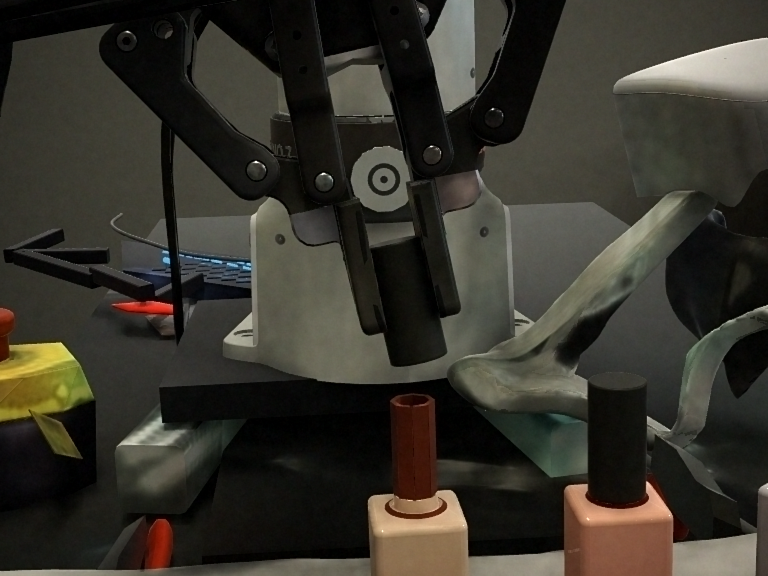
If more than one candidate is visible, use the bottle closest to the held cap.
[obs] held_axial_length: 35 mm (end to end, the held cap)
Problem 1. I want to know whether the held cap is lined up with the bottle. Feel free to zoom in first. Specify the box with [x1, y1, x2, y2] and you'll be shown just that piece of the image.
[290, 220, 530, 460]
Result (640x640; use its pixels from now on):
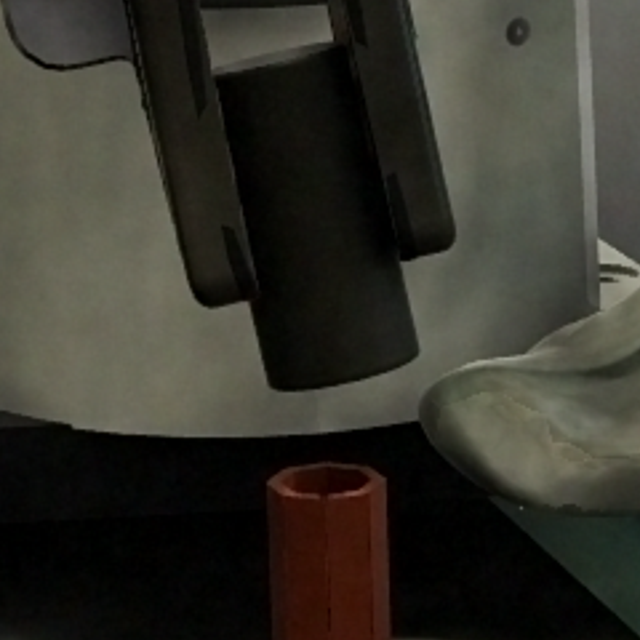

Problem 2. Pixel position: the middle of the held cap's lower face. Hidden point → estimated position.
x=344, y=370

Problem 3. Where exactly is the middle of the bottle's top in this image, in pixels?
x=326, y=480

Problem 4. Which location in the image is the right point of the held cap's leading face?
x=421, y=353

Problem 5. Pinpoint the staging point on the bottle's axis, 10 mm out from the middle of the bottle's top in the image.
x=322, y=391

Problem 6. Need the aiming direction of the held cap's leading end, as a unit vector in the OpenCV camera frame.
[0.22, 0.97, 0.11]

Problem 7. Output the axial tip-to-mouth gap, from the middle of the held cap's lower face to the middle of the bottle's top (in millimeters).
10.9 mm

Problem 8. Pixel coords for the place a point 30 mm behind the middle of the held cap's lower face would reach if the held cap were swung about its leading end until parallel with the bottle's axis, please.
x=335, y=97

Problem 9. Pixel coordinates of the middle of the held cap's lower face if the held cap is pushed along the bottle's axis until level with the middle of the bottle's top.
x=347, y=466

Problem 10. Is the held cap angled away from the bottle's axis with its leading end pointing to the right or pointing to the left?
right

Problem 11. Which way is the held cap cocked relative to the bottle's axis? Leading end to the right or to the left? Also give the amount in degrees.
right, 11°

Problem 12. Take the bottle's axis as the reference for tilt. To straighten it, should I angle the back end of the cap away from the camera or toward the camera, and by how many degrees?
Toward the camera, 6 degrees

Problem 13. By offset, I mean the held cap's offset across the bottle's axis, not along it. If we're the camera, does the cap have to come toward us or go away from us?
toward us

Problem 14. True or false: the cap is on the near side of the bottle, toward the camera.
False

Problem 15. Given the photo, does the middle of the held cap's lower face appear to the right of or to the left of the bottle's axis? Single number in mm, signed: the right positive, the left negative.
2.4

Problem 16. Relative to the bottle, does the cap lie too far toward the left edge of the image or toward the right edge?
It lies too far toward the right edge.
